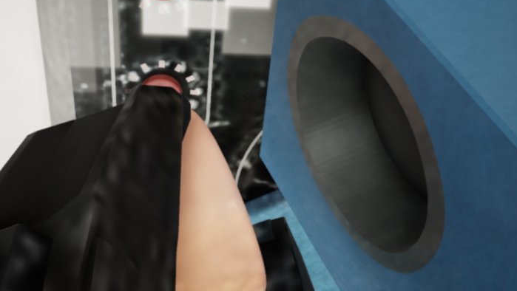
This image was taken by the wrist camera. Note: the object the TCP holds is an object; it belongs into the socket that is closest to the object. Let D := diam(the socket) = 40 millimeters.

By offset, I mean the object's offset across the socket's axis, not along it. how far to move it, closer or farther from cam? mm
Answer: closer, 13 mm
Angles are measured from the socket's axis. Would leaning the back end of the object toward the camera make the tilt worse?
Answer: No
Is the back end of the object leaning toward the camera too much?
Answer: No
